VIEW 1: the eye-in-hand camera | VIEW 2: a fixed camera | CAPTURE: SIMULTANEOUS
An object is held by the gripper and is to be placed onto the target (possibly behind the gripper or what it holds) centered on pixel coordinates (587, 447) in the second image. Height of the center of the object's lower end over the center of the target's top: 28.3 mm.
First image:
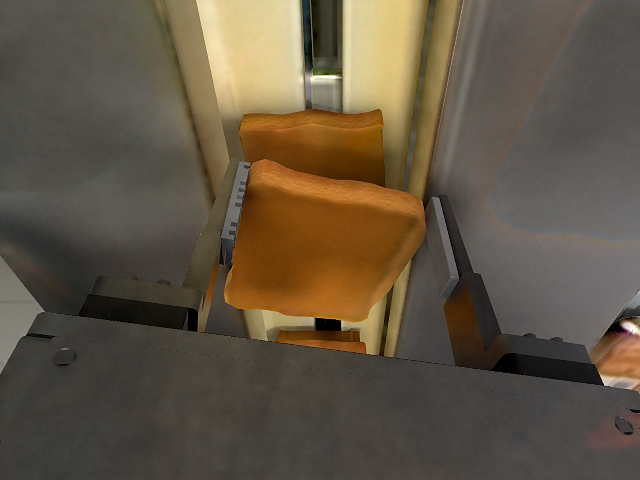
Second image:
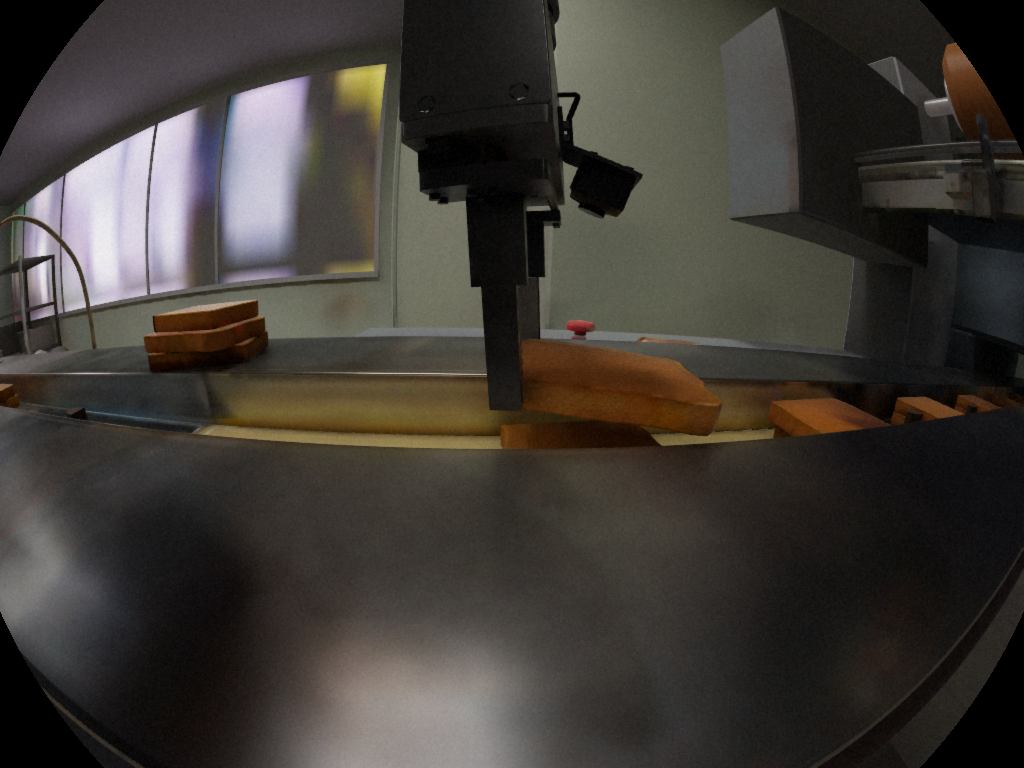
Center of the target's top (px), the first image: x=318, y=195
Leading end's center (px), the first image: x=317, y=245
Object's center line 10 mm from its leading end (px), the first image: x=315, y=262
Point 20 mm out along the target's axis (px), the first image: x=317, y=224
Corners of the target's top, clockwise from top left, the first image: x=233, y=128, x=392, y=121, x=386, y=248, x=262, y=252
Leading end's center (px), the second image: x=603, y=392
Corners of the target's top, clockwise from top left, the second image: x=497, y=421, x=636, y=418, x=694, y=475, x=511, y=489
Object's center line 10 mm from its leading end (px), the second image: x=607, y=371
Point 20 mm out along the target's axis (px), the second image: x=592, y=408
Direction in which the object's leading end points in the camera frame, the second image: [-0.09, 0.94, 0.32]
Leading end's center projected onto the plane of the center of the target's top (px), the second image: x=597, y=447
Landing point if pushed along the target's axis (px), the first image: x=318, y=202
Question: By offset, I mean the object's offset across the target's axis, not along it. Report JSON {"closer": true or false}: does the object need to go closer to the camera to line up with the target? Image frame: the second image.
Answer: {"closer": true}
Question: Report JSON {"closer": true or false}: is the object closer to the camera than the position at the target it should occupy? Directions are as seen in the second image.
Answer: {"closer": false}
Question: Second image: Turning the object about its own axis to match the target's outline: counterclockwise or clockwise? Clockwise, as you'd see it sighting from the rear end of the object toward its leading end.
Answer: Counterclockwise
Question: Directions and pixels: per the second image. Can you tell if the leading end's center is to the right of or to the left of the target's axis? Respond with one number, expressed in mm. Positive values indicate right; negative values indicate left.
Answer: 5
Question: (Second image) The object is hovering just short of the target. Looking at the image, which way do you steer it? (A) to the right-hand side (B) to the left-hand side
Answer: B
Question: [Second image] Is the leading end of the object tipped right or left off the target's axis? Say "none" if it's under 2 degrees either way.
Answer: Left
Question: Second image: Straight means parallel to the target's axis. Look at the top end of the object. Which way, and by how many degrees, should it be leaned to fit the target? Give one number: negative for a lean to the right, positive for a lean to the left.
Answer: +4°
